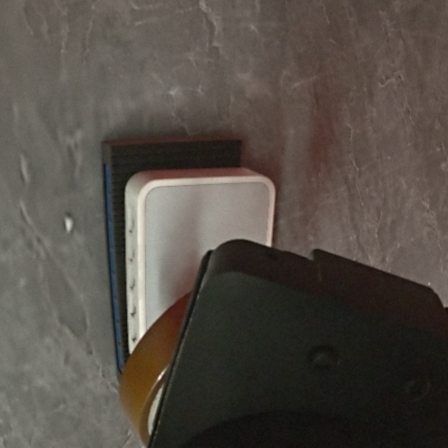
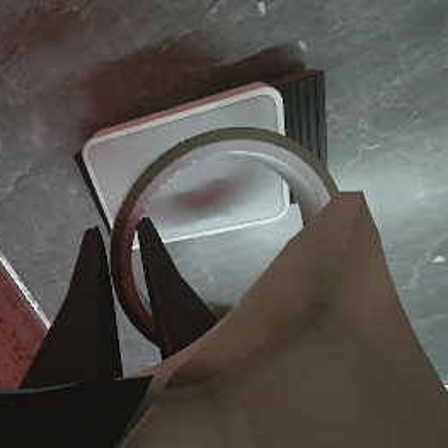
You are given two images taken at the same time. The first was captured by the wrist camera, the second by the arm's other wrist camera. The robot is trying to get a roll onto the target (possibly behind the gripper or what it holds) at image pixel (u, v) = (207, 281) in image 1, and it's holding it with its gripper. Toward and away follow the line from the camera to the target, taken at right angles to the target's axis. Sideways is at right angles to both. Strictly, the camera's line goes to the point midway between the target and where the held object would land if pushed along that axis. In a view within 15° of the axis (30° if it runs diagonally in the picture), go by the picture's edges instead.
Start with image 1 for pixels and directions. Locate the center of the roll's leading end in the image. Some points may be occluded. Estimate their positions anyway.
(218, 353)
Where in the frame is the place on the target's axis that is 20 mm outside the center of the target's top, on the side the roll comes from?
(224, 296)
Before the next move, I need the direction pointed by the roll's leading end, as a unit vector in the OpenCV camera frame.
[-0.59, -0.61, 0.53]
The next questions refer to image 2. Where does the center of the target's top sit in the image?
(186, 182)
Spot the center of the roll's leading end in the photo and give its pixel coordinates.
(218, 247)
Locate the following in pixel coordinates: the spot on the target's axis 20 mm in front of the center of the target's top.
(185, 196)
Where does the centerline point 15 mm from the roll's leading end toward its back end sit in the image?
(231, 257)
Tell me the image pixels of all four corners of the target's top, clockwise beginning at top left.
(75, 142), (282, 79), (291, 219), (120, 252)
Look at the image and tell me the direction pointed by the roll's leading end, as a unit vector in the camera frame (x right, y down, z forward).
[-0.12, -0.28, 0.95]
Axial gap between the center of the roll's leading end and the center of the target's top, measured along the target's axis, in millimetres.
47.7 mm
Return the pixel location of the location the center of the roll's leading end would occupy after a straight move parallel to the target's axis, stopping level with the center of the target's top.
(213, 202)
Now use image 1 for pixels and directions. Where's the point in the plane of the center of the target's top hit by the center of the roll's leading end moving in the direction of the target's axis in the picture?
(178, 307)
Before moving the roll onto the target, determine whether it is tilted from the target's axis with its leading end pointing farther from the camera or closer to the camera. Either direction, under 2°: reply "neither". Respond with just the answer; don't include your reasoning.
Closer
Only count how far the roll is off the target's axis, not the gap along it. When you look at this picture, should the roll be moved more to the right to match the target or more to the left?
right
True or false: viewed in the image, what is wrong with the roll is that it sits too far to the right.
False
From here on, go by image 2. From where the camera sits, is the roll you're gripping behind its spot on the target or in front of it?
Behind
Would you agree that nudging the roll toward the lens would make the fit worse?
No
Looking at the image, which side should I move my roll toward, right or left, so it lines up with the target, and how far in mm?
Left, 14.3 mm
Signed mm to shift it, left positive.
14.3 mm
